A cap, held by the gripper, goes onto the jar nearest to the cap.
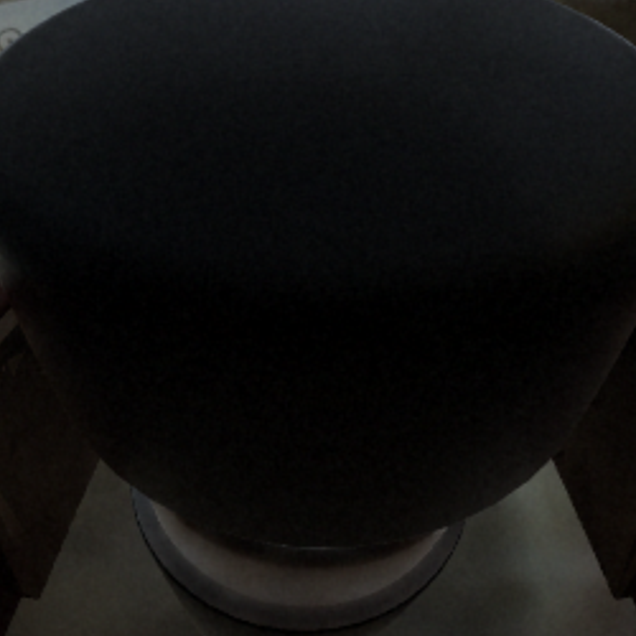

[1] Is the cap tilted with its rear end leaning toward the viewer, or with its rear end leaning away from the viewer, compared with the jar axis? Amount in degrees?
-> Away, 1 deg
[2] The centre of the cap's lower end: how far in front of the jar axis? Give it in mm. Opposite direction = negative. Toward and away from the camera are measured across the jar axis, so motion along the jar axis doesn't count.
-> -0.4
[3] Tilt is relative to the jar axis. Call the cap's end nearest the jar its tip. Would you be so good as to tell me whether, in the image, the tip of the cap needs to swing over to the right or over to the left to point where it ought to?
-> It needs to swing 3° over to the left.
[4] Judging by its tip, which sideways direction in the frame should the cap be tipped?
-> Left
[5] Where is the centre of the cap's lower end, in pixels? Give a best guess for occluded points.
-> (325, 276)
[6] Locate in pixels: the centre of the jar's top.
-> (311, 378)
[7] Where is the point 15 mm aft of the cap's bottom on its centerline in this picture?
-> (328, 129)
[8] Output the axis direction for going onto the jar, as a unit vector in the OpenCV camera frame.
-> [-0.07, 0.78, 0.63]
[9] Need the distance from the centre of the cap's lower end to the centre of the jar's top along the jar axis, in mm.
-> 15.6 mm
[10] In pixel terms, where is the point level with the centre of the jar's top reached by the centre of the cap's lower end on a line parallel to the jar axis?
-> (314, 375)
